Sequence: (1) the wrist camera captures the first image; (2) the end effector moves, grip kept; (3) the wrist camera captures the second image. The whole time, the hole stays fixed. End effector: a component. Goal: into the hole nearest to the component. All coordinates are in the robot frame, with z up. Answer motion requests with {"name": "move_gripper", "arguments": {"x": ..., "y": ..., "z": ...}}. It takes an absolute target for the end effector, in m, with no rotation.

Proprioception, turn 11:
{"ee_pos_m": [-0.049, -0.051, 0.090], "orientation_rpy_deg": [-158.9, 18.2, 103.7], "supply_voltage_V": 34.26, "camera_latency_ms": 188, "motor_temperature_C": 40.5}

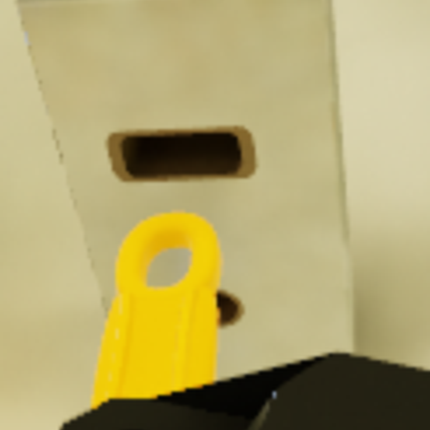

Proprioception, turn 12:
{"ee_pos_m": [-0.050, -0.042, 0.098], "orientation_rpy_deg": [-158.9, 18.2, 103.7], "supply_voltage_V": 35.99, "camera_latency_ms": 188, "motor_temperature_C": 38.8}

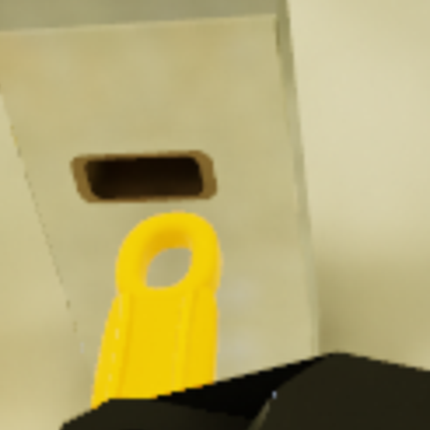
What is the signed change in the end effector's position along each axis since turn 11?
[-0.001, 0.009, 0.008]
